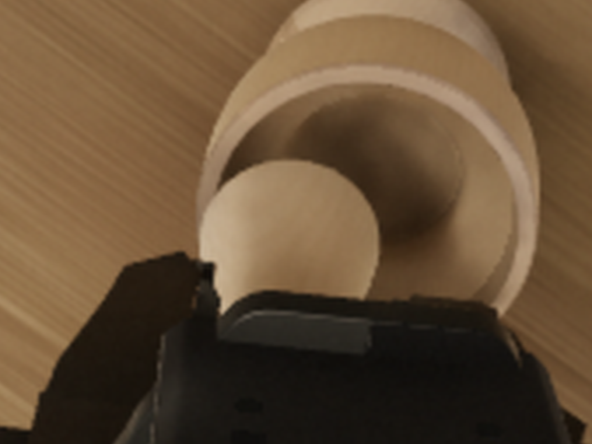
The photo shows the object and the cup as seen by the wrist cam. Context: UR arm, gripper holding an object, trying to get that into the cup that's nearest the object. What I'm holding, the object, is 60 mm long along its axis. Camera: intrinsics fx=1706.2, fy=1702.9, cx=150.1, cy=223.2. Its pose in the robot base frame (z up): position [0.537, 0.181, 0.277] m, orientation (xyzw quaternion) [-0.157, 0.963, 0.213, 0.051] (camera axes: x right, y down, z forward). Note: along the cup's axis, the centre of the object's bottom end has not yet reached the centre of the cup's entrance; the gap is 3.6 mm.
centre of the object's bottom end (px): (289, 244)
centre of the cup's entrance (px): (363, 226)
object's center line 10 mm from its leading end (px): (289, 270)
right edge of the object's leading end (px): (378, 257)
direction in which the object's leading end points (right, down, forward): [0.07, -0.35, 0.93]
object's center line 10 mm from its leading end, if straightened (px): (282, 274)
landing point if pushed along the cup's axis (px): (291, 233)
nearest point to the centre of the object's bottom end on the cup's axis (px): (362, 236)
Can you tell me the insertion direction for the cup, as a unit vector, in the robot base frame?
[0.00, 0.00, -1.00]
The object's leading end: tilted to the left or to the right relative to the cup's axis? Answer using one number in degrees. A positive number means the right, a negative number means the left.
-5
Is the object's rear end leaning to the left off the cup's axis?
no
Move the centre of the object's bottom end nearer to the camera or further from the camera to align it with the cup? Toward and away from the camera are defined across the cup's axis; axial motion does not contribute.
nearer
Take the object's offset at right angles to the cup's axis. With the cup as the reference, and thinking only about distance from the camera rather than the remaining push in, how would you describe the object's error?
Further from the camera than the target
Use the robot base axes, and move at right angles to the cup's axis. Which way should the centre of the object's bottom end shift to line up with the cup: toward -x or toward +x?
-x
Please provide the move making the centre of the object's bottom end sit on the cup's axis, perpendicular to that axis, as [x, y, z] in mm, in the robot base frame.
[-9.1, -4.6, 0.0]
